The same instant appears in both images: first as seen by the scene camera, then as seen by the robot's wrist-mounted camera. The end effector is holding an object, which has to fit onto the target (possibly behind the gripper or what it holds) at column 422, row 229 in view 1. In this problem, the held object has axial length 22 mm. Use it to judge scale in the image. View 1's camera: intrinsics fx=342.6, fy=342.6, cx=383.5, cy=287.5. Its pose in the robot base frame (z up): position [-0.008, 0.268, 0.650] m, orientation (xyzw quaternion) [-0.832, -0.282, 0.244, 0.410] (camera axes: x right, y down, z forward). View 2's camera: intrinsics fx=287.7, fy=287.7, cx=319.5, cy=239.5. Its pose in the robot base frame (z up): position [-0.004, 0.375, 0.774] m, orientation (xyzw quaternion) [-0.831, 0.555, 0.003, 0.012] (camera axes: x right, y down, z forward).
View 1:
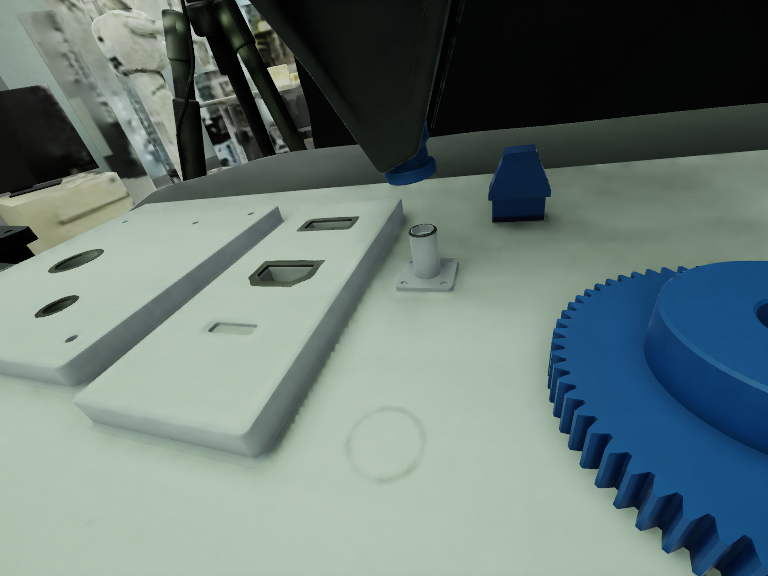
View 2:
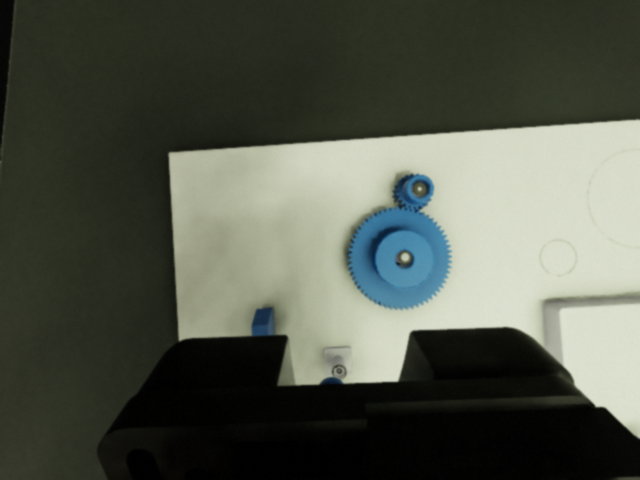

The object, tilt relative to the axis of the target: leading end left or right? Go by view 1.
Right
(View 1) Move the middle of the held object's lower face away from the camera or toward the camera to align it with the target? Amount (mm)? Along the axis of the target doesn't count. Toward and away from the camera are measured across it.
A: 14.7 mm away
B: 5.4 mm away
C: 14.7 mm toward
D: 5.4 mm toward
D
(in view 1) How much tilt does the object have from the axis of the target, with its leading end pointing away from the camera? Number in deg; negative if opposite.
0
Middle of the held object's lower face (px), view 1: [411, 176]
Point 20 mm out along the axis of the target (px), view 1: [413, 159]
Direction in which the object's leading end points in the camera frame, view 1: [0.25, 0.81, 0.54]
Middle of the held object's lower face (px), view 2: [331, 390]
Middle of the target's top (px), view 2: [339, 372]
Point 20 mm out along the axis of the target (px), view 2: [341, 390]
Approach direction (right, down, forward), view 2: [0.02, 0.02, 1.00]
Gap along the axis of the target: 14.4 mm
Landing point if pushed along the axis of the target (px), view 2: [331, 377]
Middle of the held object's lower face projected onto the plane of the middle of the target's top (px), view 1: [417, 222]
